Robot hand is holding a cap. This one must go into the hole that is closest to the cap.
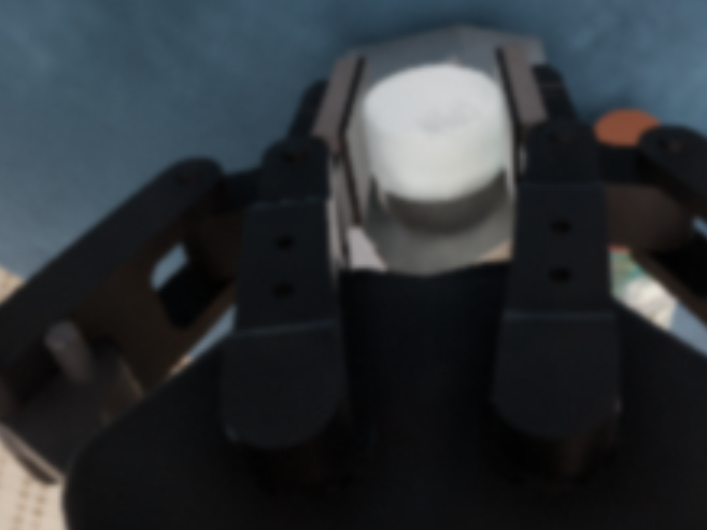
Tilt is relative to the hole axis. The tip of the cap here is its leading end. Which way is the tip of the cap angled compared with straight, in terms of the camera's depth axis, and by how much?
Toward the camera, 23°
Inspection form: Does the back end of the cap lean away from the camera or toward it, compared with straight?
The back end leans 23° away from the camera.
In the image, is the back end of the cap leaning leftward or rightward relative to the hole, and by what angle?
Rightward, 8°
